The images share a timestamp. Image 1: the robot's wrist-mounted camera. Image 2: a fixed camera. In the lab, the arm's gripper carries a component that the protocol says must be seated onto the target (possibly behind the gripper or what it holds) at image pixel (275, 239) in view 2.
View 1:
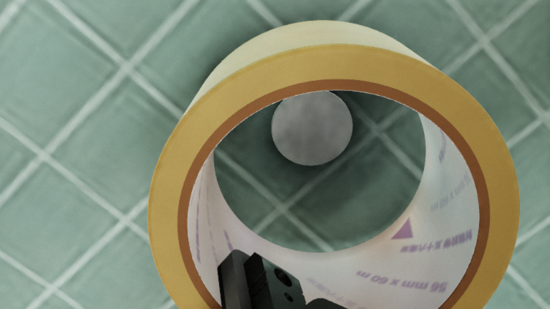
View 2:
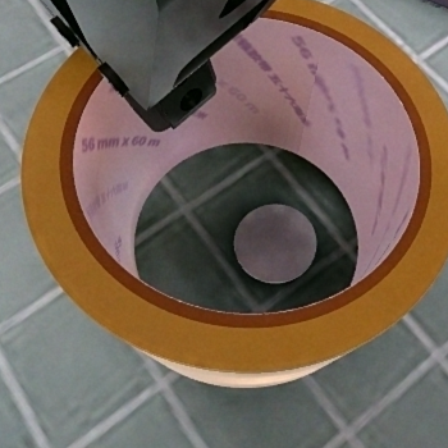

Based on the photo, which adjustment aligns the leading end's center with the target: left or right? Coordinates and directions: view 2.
Right

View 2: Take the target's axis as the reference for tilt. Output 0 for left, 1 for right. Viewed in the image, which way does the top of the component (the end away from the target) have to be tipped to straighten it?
0

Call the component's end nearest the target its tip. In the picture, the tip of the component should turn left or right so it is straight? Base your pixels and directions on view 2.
right

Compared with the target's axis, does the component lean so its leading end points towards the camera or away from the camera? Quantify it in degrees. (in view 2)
Towards, 1 degree
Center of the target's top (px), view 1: (312, 130)
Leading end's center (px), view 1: (319, 158)
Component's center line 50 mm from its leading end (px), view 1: (331, 224)
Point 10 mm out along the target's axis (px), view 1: (315, 141)
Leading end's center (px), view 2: (248, 237)
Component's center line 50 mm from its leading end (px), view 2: (252, 154)
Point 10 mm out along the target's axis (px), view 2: (275, 229)
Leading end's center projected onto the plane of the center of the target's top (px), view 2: (249, 242)
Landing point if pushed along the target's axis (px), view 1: (317, 153)

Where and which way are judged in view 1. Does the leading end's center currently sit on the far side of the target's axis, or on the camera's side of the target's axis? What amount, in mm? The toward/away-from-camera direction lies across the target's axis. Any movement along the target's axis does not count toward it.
Far side, 8.9 mm
